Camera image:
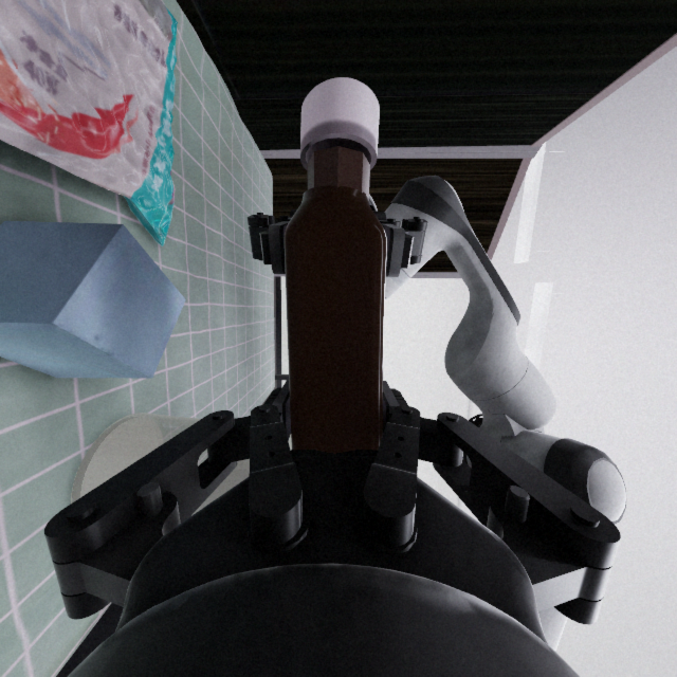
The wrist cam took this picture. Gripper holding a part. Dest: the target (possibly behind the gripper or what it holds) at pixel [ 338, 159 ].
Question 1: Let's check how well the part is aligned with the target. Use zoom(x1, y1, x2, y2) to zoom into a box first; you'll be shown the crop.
zoom(200, 110, 480, 390)
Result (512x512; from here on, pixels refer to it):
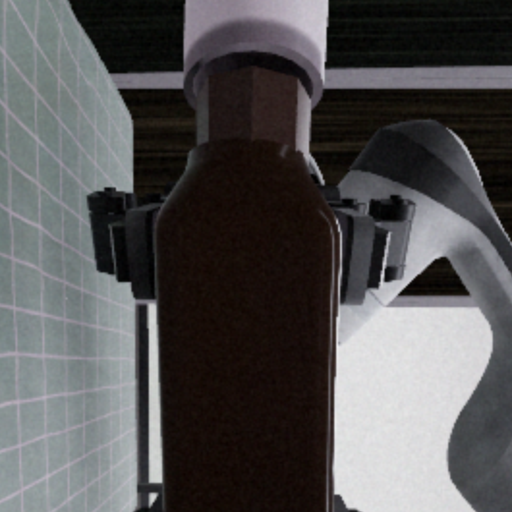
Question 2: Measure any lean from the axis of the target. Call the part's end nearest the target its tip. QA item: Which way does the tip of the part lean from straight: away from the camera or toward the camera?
The tip leans 3° toward the camera.
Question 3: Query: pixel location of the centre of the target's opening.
(252, 91)
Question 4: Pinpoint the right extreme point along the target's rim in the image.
(313, 92)
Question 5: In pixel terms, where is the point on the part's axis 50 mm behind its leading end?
(251, 293)
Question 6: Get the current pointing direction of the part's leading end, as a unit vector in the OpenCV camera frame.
[0.01, -0.98, -0.19]
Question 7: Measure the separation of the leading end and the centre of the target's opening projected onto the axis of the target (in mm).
2.1 mm
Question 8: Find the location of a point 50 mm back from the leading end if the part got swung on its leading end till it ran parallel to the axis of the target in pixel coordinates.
(249, 292)
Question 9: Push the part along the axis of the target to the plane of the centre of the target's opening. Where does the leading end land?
(253, 90)
